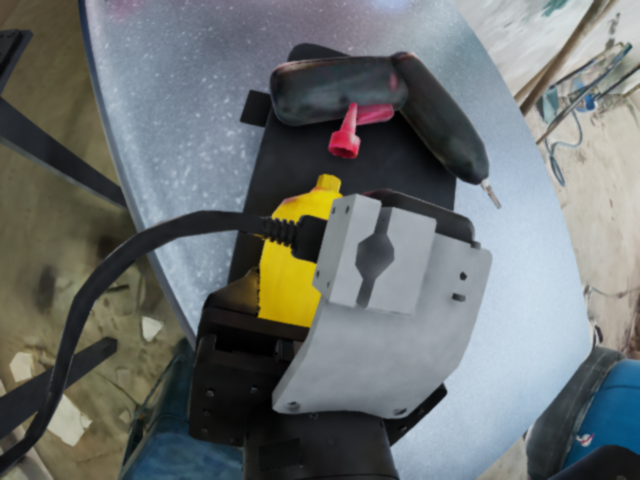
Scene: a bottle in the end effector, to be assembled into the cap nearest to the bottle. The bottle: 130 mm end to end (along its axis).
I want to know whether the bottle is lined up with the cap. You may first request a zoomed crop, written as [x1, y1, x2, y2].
[270, 130, 390, 250]
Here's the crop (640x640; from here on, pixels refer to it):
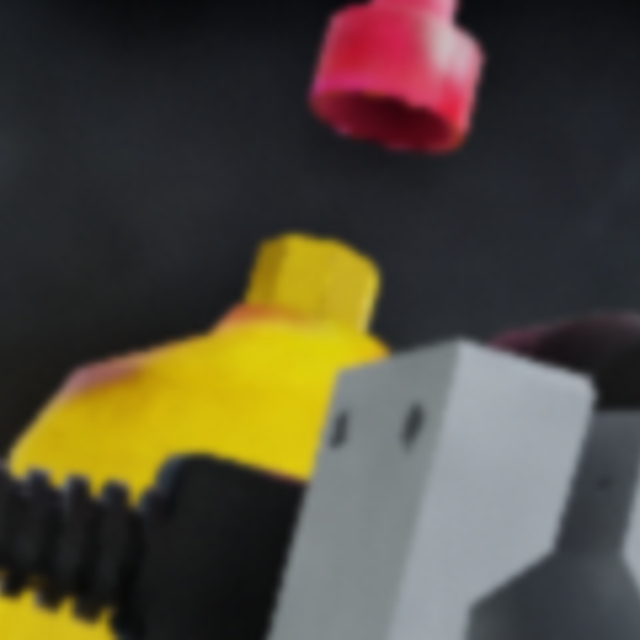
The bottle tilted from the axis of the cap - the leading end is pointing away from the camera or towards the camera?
Away
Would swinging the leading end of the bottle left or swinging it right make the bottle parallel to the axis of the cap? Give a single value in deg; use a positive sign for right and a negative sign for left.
0.6
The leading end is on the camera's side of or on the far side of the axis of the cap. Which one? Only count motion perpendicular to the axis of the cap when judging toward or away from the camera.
Far side
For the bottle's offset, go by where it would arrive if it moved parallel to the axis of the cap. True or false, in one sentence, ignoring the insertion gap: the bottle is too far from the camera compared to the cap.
True, it is too far from the camera.
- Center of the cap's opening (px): (386, 119)
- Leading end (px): (319, 263)
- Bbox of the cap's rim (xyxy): [321, 90, 452, 146]
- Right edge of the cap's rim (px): (452, 137)
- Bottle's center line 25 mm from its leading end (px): (272, 449)
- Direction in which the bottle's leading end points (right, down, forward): [0.24, -0.95, 0.20]
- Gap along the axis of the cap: 19.3 mm
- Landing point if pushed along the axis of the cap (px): (357, 123)
